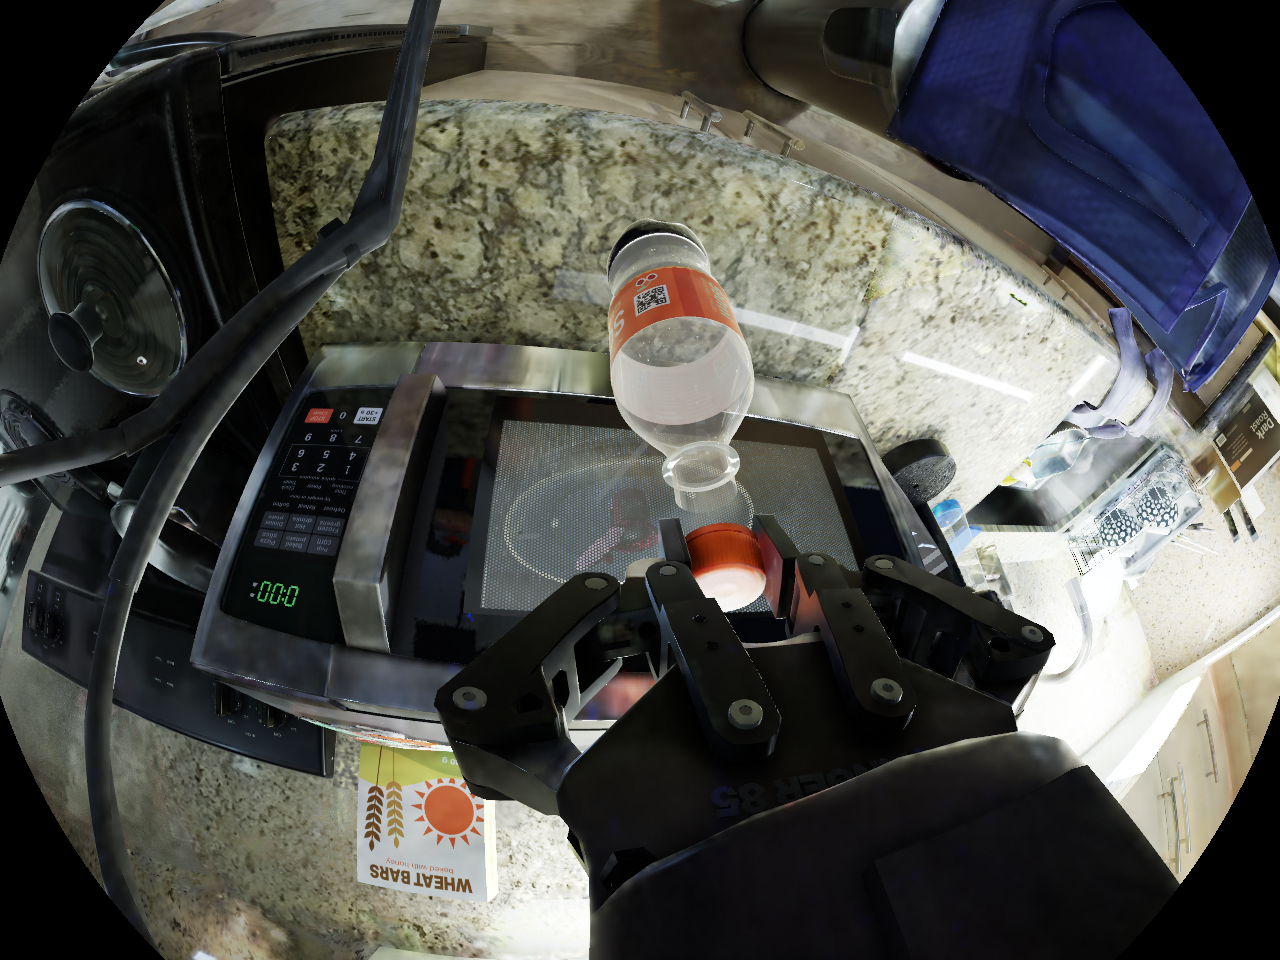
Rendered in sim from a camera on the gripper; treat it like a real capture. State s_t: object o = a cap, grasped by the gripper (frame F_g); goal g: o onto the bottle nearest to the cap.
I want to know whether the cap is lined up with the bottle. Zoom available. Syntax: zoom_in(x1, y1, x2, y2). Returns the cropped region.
zoom_in(500, 390, 790, 680)
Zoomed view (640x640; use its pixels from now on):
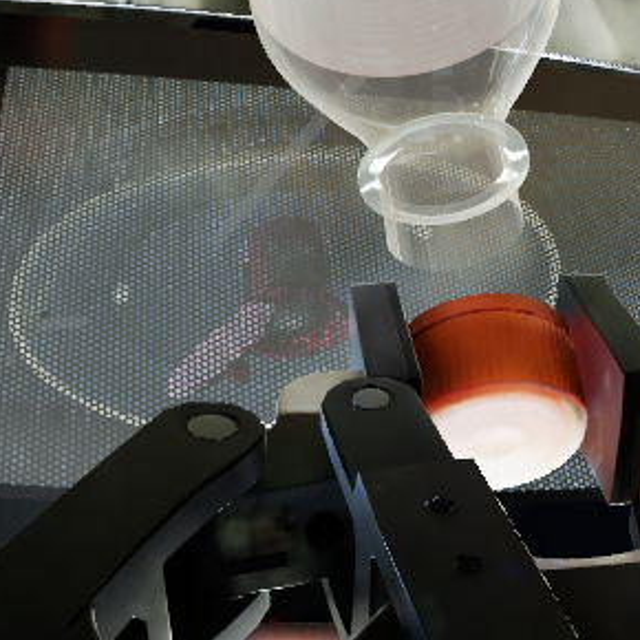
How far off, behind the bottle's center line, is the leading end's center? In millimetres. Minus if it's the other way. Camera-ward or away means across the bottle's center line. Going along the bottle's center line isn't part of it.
-9
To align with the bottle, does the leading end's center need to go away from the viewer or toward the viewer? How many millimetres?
away, 9 mm
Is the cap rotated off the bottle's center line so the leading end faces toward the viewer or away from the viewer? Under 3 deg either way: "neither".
away
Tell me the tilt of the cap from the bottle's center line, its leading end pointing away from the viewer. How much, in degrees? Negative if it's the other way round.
12
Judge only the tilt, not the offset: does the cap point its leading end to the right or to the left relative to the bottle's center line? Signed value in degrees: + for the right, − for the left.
1
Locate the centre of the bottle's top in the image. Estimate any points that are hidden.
[444, 176]
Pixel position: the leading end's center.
[481, 355]
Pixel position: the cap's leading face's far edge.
[490, 408]
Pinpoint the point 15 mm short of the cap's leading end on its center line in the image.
[493, 433]
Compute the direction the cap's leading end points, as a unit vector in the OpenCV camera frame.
[-0.01, -0.67, 0.74]
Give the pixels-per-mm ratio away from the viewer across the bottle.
3.2
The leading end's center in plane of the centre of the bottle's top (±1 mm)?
no
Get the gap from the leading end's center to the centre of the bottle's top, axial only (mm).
43 mm
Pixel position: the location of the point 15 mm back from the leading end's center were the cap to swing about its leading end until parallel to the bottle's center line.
[496, 442]
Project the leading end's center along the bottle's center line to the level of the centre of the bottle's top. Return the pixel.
[441, 145]
